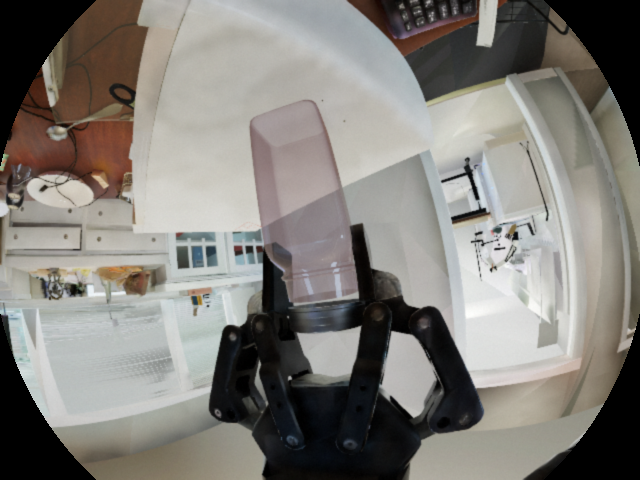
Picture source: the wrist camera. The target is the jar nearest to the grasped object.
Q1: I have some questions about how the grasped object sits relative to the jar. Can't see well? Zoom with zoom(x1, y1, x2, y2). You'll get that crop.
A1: zoom(270, 230, 400, 360)
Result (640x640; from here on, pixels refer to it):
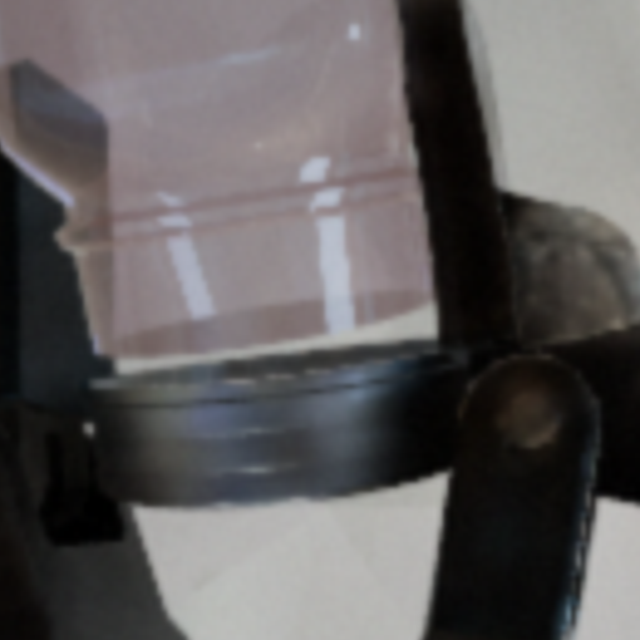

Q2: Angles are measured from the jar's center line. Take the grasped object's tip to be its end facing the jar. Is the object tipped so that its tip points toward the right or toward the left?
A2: Its tip points toward the right.

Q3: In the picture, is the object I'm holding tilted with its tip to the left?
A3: No

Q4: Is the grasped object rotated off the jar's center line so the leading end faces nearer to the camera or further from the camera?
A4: further

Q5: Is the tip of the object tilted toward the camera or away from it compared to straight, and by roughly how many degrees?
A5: Away from the camera, 5°

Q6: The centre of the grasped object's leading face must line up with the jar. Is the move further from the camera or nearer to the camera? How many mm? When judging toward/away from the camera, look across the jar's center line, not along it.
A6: Can't tell exactly from this view: probably between 9 mm nearer and 10 mm further. I'd look again from closer, or from another side.
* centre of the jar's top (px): (268, 323)
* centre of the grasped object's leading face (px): (277, 362)
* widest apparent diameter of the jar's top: 352 px
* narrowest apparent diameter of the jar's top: 40 px
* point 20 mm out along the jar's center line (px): (298, 501)
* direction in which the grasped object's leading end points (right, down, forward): [-0.12, -0.97, 0.22]
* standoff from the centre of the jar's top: 5 mm
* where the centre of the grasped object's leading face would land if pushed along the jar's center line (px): (270, 321)
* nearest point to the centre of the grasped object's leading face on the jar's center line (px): (275, 365)
